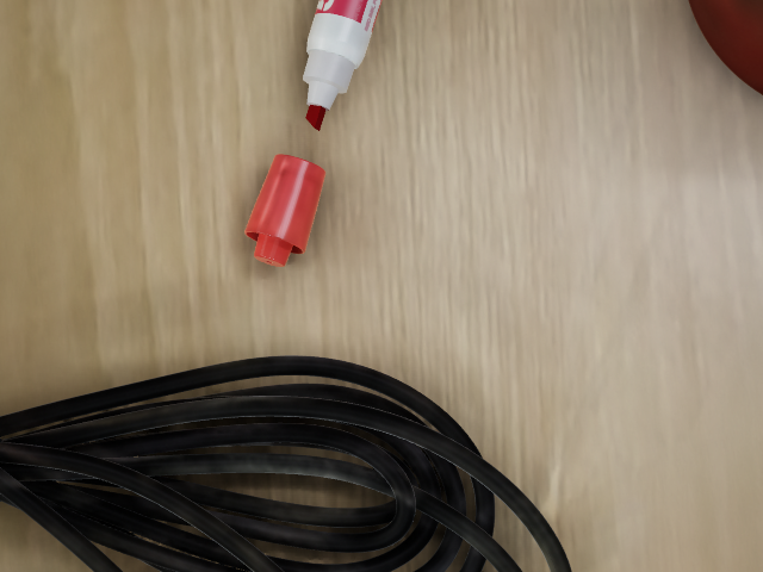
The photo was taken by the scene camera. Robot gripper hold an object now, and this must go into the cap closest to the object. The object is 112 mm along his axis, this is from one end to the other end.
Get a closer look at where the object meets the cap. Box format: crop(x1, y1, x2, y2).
crop(200, 20, 400, 220)
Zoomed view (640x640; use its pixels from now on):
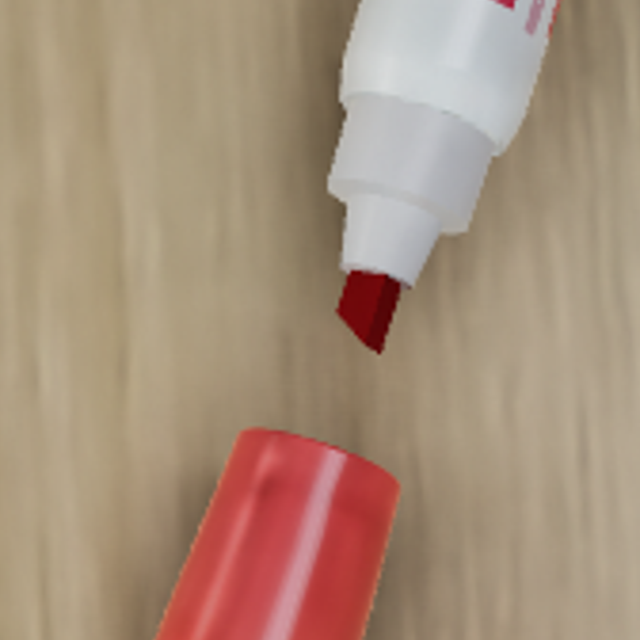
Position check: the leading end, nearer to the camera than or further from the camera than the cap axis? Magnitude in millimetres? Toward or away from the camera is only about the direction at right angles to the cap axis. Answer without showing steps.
8 mm nearer
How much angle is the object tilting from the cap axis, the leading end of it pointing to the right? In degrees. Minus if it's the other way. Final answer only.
+1.2
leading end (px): [361, 348]
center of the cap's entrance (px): [321, 459]
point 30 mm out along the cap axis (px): [426, 139]
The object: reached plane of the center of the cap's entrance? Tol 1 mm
no
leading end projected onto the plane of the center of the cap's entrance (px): [330, 444]
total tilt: 1.3°
